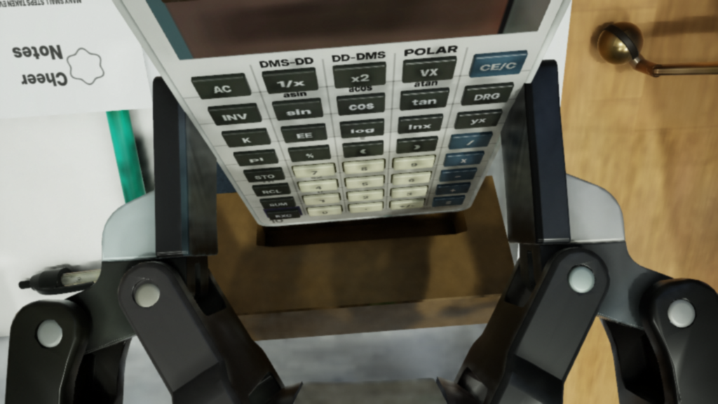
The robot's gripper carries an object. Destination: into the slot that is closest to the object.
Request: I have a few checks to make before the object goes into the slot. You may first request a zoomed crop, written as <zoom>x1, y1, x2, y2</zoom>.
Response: <zoom>240, 0, 580, 340</zoom>
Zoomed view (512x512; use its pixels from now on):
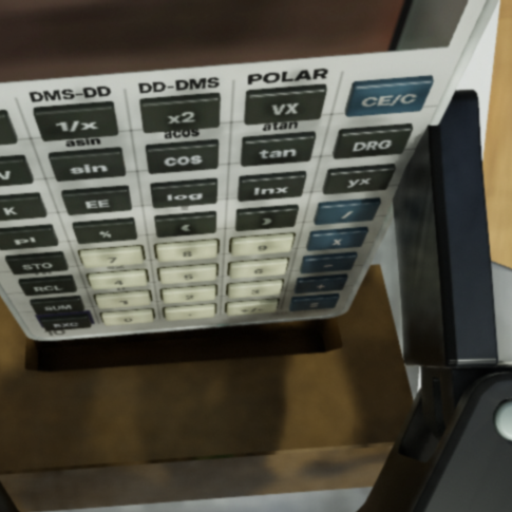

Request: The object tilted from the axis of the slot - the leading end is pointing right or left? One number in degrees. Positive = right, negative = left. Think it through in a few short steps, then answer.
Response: Leading end at (186, 307)
50 mm back along its center line: (179, 205)
If it were straight, that would be at (186, 158)
The difference has a component of 6.9 px left
At about 5.89 px/mm, that's 6.9 / 5.89 = 1.2 mm
Its back end leans asin(1.2 / 50) = 1° that way, so its leading end points right
Final answer: 1

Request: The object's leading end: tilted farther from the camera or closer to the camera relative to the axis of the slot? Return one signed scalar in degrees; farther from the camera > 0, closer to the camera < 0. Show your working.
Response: If it were straight, the object would be seen about 31° from end-on
It's seen about 20° from end-on
Its back end leans 31 - 20 = 11° closer to the camera, so its leading end points farther from the camera
Final answer: 11

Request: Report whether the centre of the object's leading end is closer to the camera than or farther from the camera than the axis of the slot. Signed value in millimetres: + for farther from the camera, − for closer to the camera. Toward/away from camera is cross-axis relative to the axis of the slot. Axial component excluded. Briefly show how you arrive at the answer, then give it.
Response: Leading end at (186, 307), slot at (182, 333)
Gap along the axis ≈ 12.1 mm
Pushed straight in, it lands at (186, 334)
Its miss has a component of 1.1 px closer to the camera
Scale that way ≈ 3.68 px/mm
Offset = 1.1 / 3.68 = 0.3 mm
Final answer: -0.3
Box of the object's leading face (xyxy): [35, 273, 340, 342]
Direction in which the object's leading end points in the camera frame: [0.03, 0.35, 0.94]
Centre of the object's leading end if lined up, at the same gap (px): (182, 306)
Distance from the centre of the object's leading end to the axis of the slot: 0.9 mm
